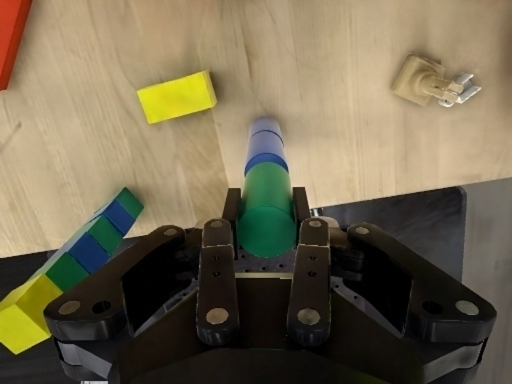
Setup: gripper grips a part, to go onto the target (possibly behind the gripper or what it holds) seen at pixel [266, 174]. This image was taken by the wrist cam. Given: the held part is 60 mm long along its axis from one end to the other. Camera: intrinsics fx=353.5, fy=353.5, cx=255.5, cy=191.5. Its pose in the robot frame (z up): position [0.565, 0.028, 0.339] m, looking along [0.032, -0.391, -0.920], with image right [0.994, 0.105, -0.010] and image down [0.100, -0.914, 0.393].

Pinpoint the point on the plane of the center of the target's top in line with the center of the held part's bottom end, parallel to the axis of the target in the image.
(267, 177)

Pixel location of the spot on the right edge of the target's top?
(289, 173)

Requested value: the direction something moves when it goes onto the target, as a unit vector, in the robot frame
[0.00, 0.00, -1.00]

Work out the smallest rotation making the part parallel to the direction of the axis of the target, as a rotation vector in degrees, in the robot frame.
[-2, 1, 0]

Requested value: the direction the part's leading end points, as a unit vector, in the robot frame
[0.02, 0.03, -1.00]

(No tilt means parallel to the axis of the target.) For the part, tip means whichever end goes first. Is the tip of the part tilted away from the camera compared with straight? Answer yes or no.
no

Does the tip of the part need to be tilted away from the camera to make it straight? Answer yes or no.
yes

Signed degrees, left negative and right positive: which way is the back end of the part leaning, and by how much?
-2°

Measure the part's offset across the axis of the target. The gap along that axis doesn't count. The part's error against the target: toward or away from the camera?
Away

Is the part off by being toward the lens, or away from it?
Away from the lens, 2.4 mm.

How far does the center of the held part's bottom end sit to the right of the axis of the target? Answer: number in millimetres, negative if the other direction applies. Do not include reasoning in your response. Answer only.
0.3

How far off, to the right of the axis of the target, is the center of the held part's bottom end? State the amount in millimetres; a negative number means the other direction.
0.3

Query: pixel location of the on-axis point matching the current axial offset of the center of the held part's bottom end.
(266, 179)

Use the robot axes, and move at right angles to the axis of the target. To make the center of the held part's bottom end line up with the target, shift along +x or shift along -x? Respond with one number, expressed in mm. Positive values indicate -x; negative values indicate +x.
0.7

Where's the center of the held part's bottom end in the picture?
(267, 183)
